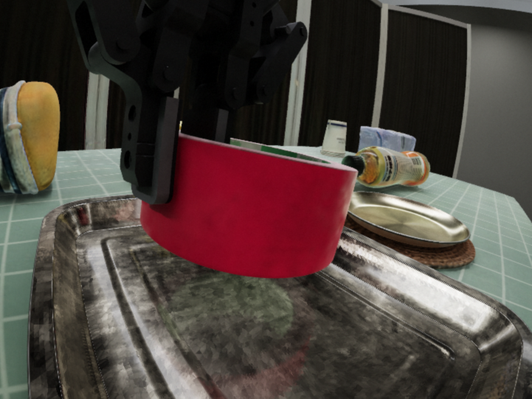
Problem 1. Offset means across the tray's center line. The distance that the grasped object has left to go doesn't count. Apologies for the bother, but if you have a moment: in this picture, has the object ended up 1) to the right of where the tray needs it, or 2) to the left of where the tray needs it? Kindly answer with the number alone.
2

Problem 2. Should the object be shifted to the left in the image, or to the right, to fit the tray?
It should be shifted to the right.

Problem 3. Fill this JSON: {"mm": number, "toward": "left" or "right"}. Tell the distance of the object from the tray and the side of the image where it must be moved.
{"mm": 8, "toward": "right"}

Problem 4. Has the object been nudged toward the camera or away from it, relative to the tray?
Away from it

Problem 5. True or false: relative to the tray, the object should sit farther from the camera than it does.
False

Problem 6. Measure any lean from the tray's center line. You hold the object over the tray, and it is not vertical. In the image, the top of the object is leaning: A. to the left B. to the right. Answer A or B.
B

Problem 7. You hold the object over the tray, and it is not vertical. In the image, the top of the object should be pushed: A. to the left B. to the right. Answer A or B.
A

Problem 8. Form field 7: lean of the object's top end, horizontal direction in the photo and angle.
Right, 5°

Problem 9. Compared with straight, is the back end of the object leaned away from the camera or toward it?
Away from the camera

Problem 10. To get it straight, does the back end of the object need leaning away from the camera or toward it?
Toward the camera
